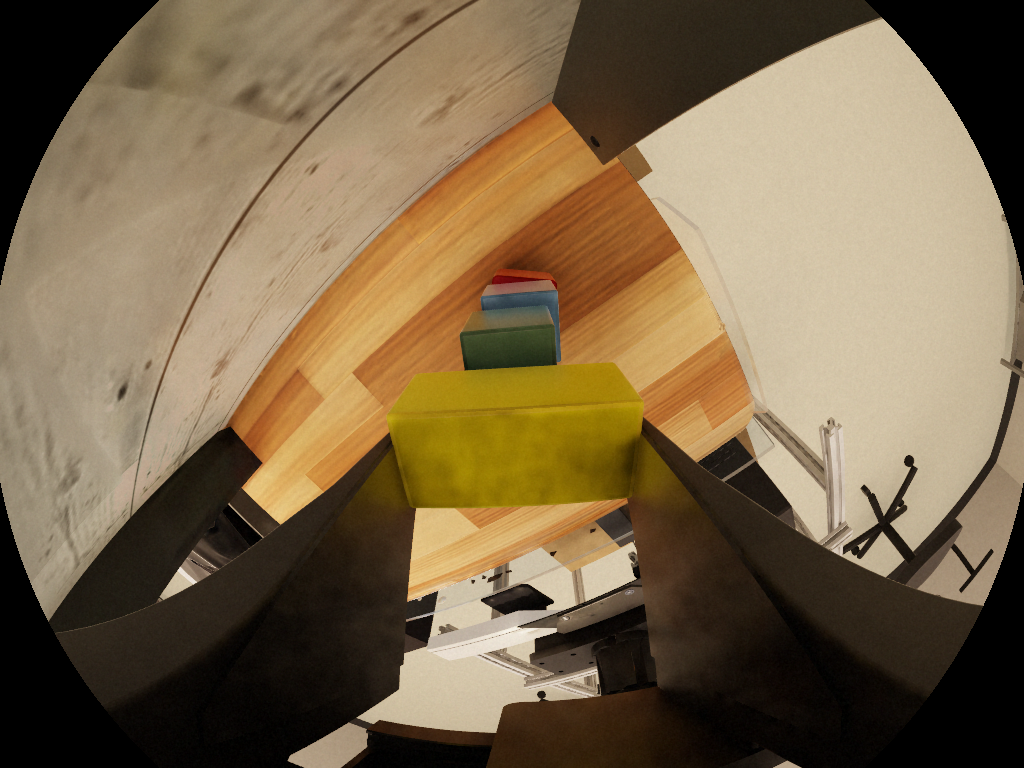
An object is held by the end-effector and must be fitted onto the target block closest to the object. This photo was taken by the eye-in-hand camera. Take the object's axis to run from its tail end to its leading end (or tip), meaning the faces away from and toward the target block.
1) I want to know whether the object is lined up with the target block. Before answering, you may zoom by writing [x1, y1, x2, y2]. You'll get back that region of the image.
[350, 190, 690, 530]
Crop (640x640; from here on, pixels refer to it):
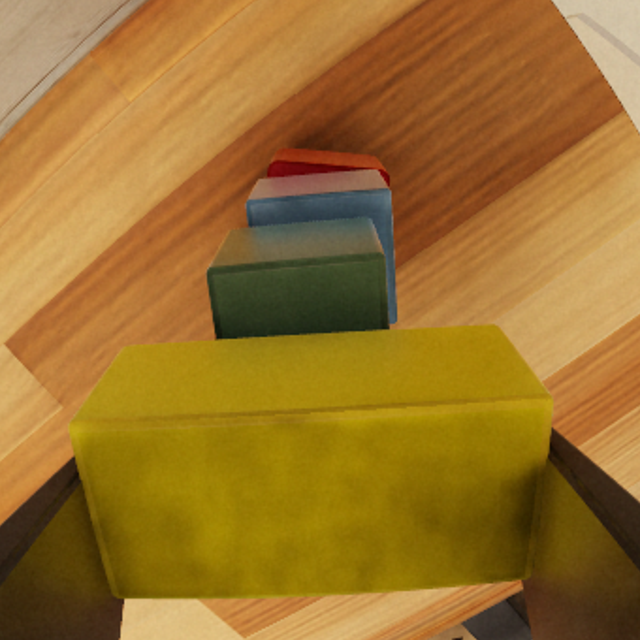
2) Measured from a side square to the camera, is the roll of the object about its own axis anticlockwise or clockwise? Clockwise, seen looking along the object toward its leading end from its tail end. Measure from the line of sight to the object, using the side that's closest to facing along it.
anticlockwise
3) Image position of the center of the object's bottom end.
x=314, y=415
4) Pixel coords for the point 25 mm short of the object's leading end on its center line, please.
x=314, y=500
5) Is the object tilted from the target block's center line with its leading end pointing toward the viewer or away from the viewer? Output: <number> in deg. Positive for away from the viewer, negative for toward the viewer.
2.5
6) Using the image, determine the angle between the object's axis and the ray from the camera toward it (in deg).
26.3°
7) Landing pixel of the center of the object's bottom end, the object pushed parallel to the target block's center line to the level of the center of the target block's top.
x=314, y=396
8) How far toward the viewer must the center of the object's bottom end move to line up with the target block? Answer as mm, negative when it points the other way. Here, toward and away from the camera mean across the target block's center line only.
9.4
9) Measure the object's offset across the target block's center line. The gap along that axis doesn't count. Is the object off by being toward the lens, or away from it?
Away from the lens, 9.4 mm.
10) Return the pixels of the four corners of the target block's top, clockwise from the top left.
x=204, y=270, x=384, y=254, x=393, y=414, x=230, y=427
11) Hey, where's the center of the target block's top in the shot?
x=303, y=345
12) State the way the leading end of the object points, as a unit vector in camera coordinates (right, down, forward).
[0.01, -0.38, 0.93]
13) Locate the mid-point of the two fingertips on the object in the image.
x=309, y=435
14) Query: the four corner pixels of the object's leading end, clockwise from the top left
x=121, y=343, x=499, y=321, x=490, y=478, x=150, y=496
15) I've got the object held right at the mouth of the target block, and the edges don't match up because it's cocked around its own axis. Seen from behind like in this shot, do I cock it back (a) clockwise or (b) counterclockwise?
b
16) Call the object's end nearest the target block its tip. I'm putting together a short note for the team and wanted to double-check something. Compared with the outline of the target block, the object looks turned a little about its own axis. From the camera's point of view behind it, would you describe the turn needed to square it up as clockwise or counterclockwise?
Counterclockwise
